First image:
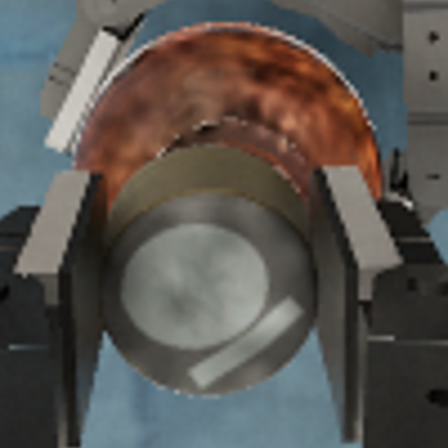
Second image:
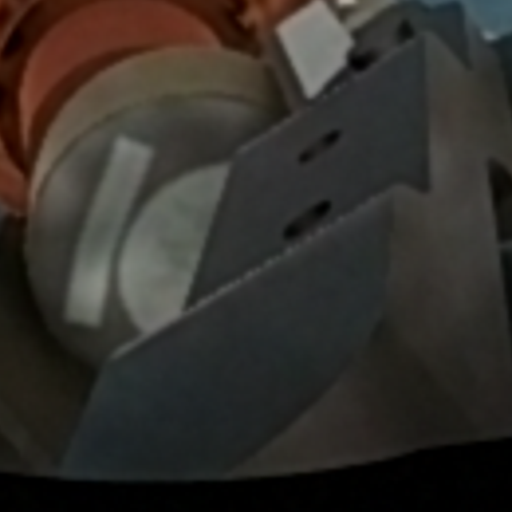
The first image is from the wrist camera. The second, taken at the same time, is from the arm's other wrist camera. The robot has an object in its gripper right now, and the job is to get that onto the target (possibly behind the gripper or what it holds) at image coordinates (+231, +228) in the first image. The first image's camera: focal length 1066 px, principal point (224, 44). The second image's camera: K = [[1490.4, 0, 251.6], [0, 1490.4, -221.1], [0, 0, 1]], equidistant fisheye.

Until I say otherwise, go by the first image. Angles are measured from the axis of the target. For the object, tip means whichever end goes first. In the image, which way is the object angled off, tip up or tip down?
Tip up
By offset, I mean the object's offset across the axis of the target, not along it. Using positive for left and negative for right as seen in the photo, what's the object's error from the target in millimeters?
+3.9 mm
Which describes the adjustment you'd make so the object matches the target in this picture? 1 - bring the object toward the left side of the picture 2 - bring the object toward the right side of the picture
2
